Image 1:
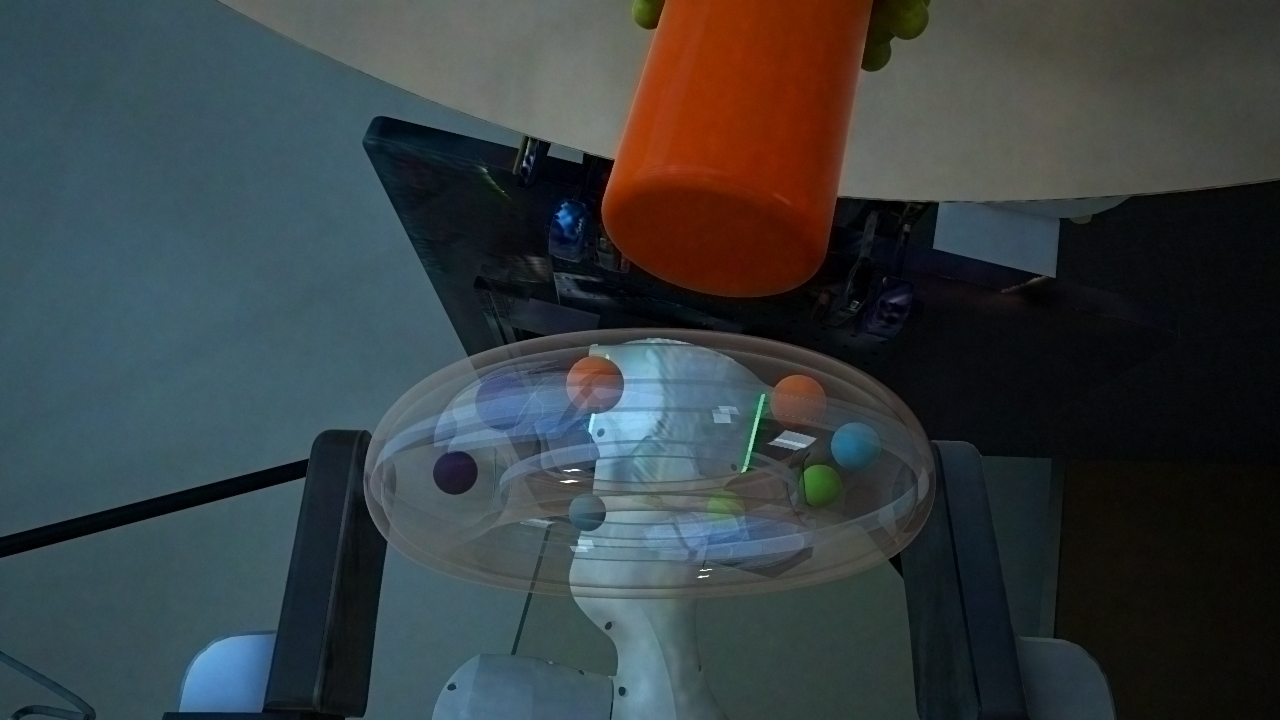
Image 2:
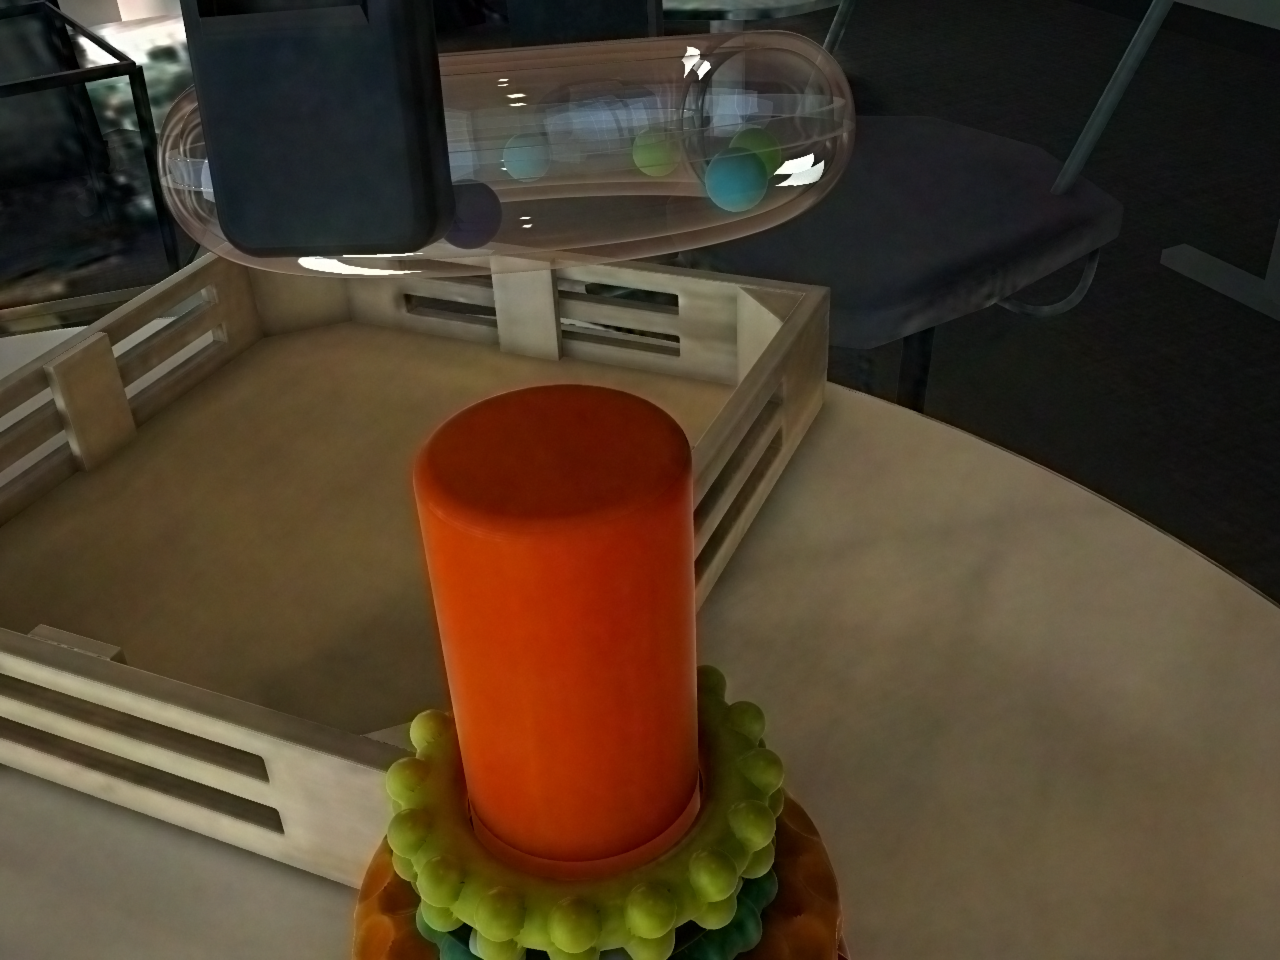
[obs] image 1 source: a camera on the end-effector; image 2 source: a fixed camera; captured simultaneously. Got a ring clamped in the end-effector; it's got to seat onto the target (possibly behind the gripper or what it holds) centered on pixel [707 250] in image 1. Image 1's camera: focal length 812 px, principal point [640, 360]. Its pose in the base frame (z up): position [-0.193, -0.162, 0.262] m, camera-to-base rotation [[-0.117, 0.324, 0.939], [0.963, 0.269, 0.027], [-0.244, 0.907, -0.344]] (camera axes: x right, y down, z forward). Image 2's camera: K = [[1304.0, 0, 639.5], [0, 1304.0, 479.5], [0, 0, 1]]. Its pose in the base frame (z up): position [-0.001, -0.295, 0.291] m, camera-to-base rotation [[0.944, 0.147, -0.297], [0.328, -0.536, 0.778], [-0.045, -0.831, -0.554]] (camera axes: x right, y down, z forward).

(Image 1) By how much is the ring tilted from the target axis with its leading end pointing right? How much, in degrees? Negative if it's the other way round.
-14
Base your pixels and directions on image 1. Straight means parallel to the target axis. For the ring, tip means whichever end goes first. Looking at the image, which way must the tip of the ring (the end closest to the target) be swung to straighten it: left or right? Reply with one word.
right
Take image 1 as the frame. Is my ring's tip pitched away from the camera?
Yes.
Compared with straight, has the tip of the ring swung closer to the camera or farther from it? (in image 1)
farther
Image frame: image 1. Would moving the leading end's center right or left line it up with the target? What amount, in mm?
2.3 mm right
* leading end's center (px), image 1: [648, 426]
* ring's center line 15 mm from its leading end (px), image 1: [648, 519]
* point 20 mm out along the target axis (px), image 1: [681, 354]
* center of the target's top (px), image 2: [551, 443]
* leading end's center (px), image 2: [522, 229]
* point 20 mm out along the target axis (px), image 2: [538, 316]
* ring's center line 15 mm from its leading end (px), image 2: [509, 106]
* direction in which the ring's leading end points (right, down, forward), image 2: [0.07, 0.94, 0.32]
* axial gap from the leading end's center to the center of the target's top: 33.5 mm
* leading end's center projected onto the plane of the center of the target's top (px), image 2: [544, 452]
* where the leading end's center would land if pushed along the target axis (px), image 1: [694, 246]
